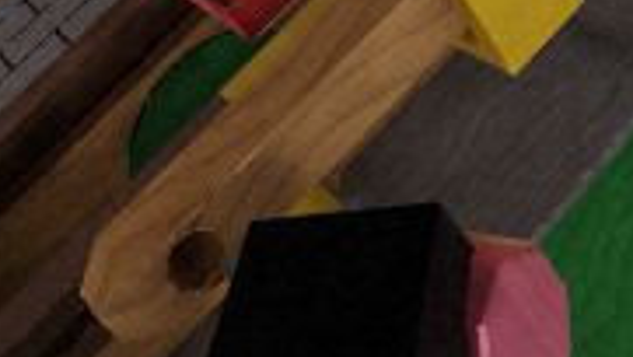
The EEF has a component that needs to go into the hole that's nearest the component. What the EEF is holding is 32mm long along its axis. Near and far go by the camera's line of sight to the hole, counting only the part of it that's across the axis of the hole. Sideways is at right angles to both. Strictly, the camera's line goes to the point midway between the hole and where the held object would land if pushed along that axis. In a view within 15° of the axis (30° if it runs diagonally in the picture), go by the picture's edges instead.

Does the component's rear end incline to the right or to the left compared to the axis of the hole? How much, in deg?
Right, 23.7 degrees
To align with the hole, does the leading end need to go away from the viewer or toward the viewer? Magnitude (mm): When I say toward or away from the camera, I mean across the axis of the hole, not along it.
0.0 mm
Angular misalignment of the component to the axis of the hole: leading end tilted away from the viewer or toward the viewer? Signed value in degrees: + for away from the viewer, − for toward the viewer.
+0.9
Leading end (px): [228, 268]
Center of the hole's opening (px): [196, 259]
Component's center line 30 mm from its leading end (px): [508, 334]
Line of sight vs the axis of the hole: 40.6 degrees
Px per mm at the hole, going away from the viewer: 7.8
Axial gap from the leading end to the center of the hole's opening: 4.2 mm
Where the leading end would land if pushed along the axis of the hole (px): [209, 246]
